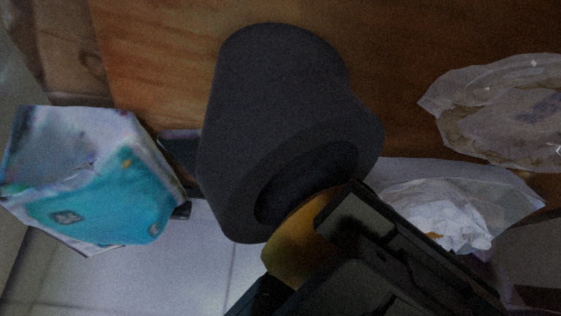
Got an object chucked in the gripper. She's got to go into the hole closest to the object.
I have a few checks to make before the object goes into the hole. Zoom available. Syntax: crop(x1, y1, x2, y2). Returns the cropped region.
crop(140, 46, 410, 316)
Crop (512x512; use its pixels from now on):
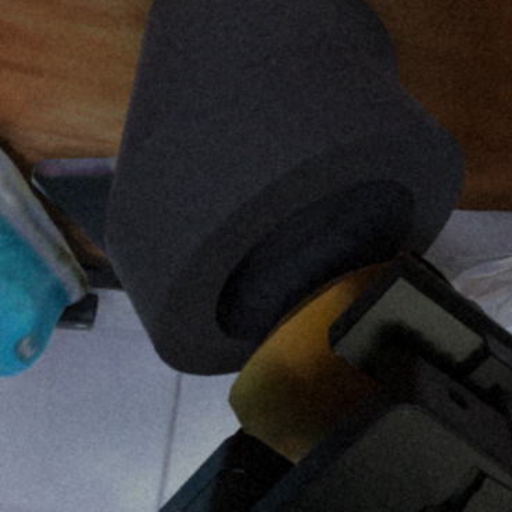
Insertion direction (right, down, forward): [-0.49, -0.70, 0.52]
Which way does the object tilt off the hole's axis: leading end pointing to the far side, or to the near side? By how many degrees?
Near side, 3.7°
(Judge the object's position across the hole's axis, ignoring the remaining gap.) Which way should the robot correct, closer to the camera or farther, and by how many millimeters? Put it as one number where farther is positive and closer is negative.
-8.5 mm
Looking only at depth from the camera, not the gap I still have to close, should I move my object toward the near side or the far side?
Toward the near side.
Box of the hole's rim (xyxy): [215, 179, 416, 340]
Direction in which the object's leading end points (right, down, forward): [-0.60, -0.66, 0.46]
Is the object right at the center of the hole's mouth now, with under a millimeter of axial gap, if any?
No
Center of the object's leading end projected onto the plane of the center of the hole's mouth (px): (292, 300)
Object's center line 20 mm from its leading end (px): (357, 381)
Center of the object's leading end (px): (311, 328)
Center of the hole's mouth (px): (319, 266)
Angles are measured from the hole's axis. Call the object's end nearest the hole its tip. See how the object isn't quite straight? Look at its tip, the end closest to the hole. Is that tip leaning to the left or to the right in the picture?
Left
